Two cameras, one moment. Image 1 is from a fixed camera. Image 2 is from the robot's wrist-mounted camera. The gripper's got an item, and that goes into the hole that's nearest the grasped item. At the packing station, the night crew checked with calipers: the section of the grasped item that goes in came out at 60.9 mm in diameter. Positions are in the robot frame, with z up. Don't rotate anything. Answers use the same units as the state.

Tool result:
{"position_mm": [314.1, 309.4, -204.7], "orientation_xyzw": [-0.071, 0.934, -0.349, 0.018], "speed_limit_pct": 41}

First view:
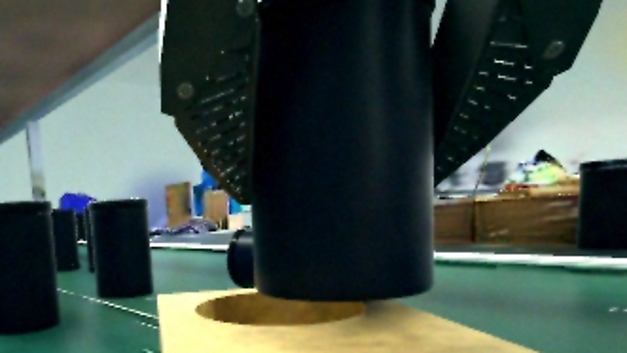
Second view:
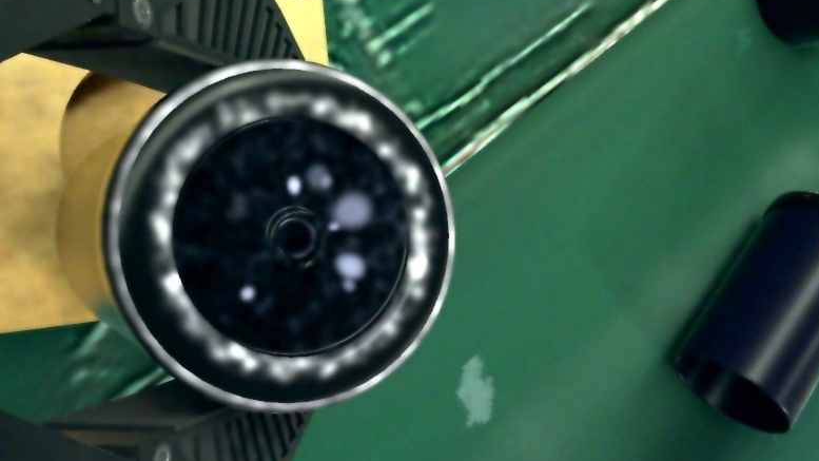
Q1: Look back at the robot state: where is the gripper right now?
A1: [314.1, 309.4, -204.7]
